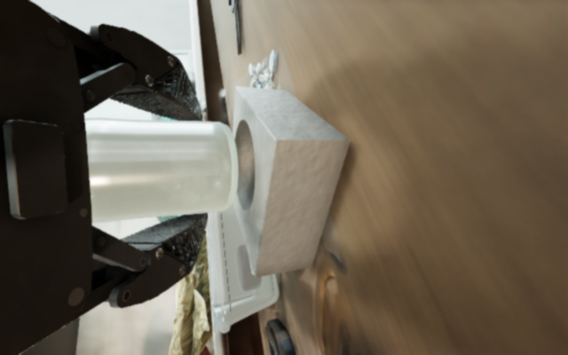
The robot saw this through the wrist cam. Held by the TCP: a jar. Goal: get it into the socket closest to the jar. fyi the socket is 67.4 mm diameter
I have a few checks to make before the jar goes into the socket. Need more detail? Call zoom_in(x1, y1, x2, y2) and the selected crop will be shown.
zoom_in(40, 60, 300, 320)
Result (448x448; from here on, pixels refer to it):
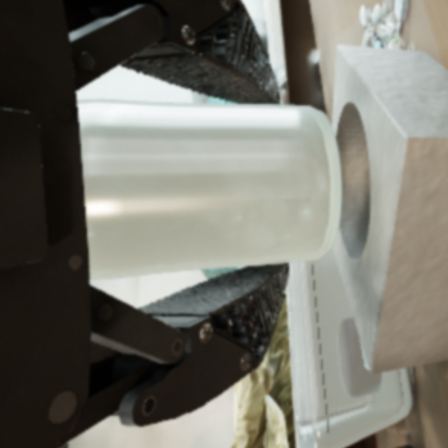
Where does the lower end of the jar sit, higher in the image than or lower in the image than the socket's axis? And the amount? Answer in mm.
lower, 0.3 mm
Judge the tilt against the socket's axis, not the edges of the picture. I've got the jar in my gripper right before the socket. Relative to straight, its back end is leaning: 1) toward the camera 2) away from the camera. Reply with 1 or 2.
1
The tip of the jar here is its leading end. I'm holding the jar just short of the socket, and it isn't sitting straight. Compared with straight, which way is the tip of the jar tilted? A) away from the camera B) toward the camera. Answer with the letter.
A
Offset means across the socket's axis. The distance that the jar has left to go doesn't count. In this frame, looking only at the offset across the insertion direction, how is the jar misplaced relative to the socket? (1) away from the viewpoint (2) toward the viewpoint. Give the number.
1
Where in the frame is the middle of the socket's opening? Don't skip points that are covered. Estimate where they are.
(349, 182)
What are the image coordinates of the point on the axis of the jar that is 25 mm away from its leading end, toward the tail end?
(266, 185)
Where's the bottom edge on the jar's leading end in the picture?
(328, 250)
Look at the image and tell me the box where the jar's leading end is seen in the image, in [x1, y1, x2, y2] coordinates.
[310, 114, 344, 250]
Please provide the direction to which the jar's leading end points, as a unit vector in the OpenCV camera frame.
[0.90, -0.05, 0.43]
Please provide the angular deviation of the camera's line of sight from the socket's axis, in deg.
77.3°
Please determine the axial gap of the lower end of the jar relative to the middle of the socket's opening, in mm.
8.7 mm
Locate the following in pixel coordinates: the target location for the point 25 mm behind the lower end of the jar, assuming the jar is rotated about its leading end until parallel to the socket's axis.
(266, 185)
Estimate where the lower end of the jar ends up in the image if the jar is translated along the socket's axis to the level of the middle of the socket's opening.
(344, 182)
